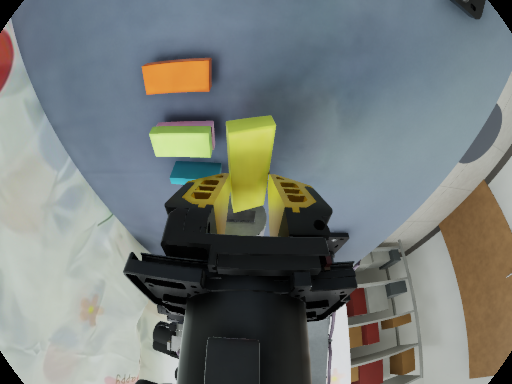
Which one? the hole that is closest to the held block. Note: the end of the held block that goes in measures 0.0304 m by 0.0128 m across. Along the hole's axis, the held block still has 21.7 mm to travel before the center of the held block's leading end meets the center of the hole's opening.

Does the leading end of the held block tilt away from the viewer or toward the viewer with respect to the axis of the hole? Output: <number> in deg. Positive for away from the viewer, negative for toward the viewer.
4
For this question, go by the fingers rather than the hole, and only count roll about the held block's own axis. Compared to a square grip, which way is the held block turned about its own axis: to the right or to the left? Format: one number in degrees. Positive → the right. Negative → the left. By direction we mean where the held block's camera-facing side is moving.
18
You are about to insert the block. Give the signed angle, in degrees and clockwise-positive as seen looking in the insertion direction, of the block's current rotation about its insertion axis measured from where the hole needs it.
-19°
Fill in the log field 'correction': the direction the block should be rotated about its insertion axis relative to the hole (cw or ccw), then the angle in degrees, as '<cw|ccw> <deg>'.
cw 19
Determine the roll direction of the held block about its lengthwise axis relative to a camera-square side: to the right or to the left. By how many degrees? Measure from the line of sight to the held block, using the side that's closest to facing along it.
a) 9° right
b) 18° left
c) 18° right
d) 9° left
c
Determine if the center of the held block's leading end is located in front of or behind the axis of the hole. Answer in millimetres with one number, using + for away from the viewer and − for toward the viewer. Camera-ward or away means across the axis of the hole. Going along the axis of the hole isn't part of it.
0.2
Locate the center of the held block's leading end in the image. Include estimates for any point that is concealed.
(247, 204)
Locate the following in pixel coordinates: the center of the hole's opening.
(239, 216)
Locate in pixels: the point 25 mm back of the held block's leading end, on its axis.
(248, 188)
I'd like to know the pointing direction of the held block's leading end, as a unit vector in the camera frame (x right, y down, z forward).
[-0.06, 0.57, 0.82]
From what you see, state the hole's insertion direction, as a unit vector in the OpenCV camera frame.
[-0.07, 0.63, 0.78]
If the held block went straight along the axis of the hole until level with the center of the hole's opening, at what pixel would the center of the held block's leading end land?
(246, 216)
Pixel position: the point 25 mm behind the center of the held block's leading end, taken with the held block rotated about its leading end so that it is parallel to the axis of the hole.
(248, 187)
